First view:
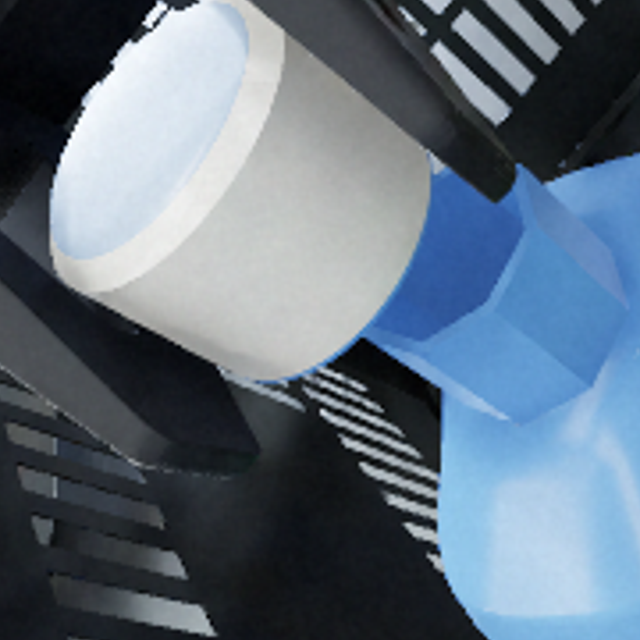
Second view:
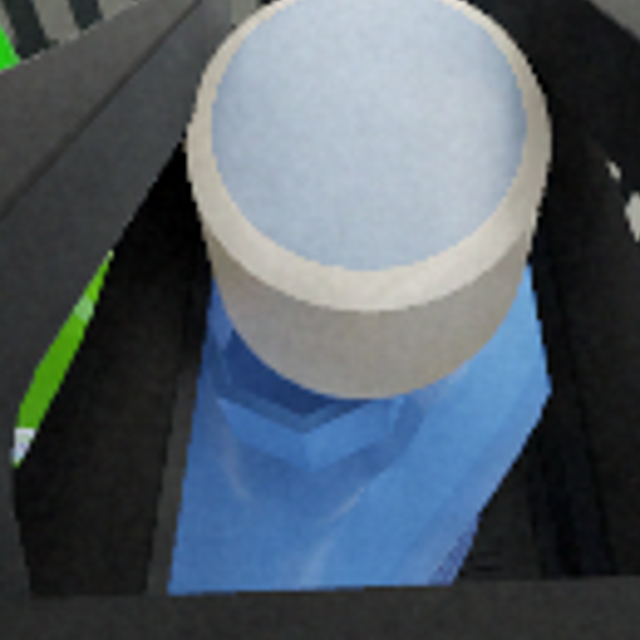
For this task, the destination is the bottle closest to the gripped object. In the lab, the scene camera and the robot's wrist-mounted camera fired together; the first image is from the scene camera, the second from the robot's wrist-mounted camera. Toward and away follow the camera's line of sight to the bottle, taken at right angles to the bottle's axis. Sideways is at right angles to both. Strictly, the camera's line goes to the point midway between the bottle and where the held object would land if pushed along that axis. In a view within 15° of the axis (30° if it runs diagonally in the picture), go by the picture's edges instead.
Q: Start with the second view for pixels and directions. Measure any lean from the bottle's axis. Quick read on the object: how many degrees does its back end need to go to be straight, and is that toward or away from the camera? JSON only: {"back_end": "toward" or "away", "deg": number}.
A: {"back_end": "toward", "deg": 4}

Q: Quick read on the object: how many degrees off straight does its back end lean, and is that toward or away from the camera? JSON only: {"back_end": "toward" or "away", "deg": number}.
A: {"back_end": "away", "deg": 4}

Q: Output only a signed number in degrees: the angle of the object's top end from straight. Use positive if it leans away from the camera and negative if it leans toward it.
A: 4

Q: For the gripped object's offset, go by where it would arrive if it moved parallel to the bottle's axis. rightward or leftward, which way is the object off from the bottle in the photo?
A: rightward

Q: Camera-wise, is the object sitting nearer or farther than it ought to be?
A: farther
